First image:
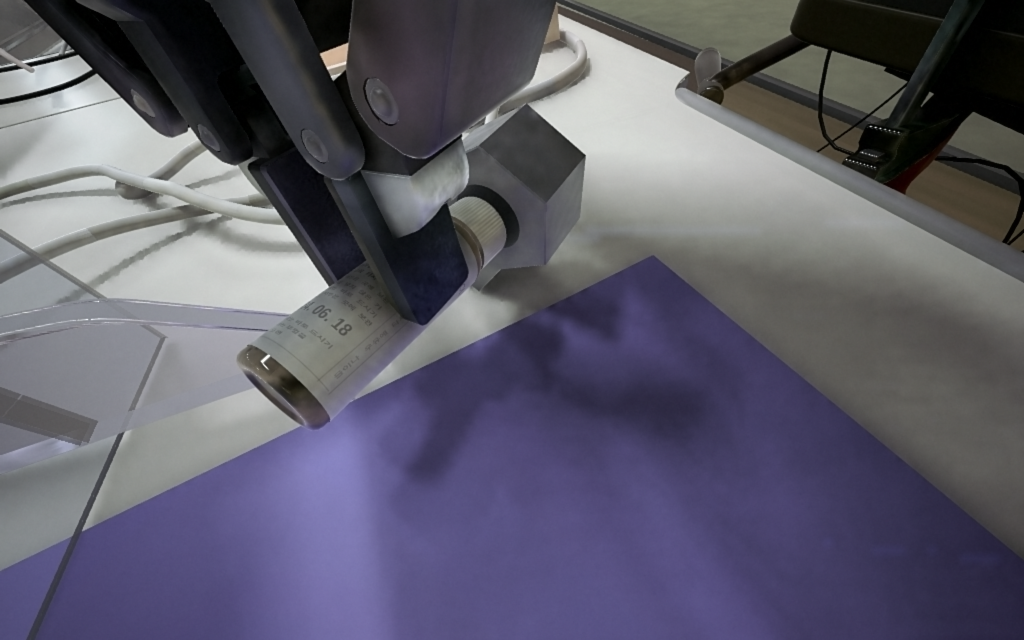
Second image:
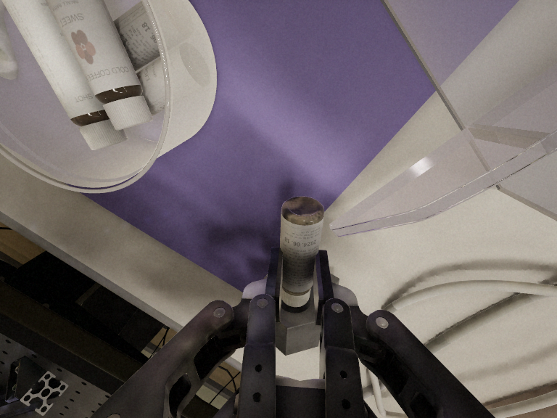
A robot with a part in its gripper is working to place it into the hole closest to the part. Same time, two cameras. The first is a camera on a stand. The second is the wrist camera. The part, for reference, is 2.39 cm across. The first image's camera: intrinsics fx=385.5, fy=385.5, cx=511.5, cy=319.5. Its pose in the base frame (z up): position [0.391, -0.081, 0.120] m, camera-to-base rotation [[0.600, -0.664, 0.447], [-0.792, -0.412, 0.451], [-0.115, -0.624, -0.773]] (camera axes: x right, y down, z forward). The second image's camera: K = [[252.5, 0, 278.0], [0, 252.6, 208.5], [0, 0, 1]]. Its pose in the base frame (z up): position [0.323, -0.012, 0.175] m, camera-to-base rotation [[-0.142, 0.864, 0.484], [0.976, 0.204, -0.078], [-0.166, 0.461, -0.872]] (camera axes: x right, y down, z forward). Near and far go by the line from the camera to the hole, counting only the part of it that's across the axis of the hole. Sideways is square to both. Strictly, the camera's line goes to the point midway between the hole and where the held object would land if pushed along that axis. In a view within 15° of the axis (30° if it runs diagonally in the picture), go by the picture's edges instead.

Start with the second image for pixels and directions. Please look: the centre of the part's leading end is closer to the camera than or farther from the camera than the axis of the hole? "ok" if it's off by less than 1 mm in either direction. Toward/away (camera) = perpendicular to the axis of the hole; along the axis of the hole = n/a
ok

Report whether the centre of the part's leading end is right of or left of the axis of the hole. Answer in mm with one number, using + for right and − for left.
0

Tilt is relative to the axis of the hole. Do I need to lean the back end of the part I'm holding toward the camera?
No.

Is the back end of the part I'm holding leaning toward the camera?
Yes.
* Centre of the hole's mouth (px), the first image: [487, 218]
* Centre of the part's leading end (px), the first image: [480, 225]
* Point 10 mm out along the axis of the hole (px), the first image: [471, 235]
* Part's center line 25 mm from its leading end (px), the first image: [432, 266]
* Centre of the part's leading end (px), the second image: [294, 294]
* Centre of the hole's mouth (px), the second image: [294, 298]
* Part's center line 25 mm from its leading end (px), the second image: [297, 271]
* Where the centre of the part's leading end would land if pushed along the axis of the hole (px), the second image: [294, 298]
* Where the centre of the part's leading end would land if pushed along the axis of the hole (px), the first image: [486, 218]
